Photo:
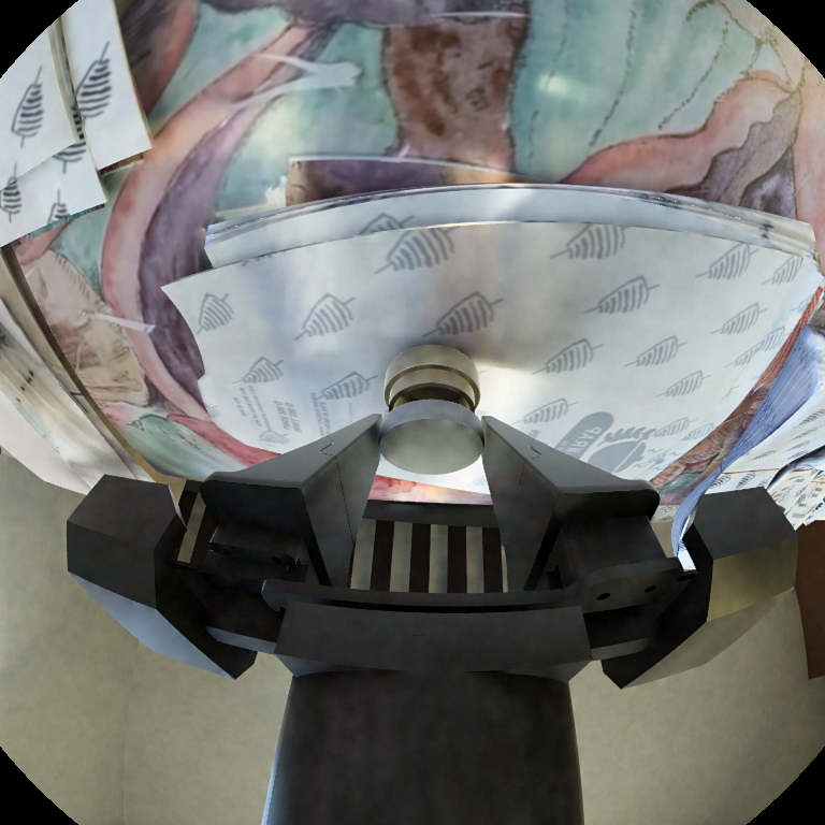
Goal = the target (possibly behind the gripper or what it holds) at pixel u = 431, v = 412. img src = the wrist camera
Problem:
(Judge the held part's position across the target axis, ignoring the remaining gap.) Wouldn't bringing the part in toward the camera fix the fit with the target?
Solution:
Yes
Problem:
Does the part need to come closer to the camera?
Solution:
Yes.
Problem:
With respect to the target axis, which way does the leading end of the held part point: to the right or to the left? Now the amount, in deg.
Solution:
0°
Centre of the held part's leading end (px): [431, 432]
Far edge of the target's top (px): [431, 437]
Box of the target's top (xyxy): [388, 382, 475, 437]
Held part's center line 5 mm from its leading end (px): [431, 443]
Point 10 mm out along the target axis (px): [431, 433]
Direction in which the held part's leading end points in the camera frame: [0.04, -0.78, 0.62]
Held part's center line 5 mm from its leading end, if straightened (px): [431, 443]
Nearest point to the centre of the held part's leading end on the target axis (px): [431, 427]
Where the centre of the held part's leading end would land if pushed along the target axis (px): [431, 417]
